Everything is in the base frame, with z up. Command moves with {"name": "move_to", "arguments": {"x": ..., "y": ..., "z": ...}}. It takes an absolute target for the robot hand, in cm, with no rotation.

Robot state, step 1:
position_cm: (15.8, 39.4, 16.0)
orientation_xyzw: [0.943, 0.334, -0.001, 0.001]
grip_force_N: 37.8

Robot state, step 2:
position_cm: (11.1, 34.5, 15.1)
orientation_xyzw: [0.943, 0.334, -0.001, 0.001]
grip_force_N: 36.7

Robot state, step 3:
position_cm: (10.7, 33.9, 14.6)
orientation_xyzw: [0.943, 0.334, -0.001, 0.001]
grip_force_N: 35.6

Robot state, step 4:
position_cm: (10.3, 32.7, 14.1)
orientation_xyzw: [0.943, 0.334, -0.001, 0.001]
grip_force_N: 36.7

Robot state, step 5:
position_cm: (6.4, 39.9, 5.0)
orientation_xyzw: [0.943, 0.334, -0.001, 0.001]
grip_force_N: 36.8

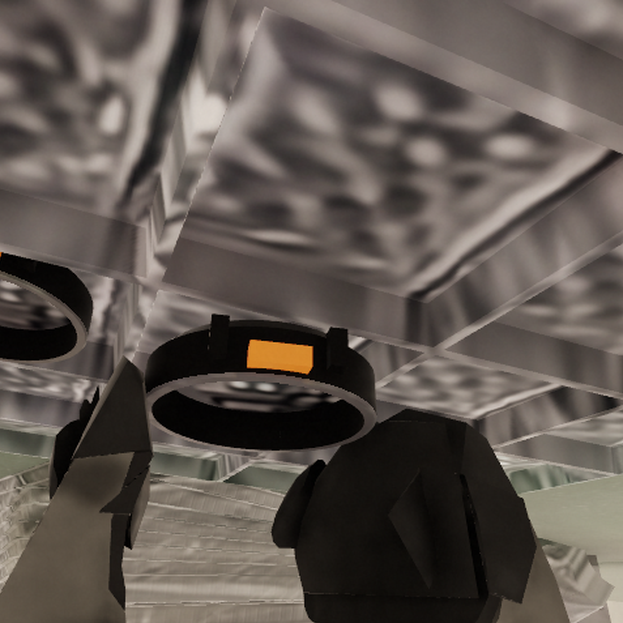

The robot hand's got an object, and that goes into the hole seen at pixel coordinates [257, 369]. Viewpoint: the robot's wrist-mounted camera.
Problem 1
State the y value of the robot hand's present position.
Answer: 39.9 cm
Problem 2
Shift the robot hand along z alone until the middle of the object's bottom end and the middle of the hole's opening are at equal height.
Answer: {"name": "move_to", "arguments": {"x": 6.4, "y": 39.9, "z": 3.7}}
